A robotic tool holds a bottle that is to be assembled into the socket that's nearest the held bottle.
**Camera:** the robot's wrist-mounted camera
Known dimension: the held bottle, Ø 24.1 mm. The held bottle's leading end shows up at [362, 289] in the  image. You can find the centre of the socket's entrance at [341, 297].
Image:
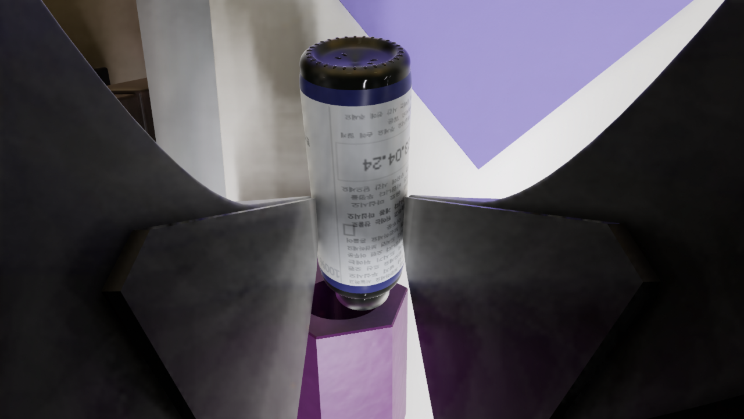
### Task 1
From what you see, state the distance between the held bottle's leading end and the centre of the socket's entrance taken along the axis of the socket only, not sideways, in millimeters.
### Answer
9.7 mm
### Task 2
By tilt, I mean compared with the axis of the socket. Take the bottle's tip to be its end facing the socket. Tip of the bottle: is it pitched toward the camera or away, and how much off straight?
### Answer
Away, 16°
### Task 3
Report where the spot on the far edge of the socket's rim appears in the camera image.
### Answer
[341, 277]
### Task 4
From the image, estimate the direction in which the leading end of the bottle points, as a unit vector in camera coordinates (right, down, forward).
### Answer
[0.01, 0.80, 0.60]
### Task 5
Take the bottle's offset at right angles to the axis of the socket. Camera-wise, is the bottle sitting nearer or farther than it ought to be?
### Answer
nearer
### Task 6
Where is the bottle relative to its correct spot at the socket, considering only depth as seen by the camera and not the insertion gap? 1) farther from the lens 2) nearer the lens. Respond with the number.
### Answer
2
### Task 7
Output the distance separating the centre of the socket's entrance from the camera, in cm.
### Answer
15.9 cm
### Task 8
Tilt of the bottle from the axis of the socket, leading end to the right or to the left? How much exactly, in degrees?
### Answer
Right, 1 deg
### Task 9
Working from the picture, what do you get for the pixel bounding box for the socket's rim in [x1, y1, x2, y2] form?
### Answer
[301, 277, 381, 319]
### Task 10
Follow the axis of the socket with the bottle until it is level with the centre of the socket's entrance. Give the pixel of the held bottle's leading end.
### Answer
[363, 317]
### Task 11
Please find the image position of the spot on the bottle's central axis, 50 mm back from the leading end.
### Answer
[357, 138]
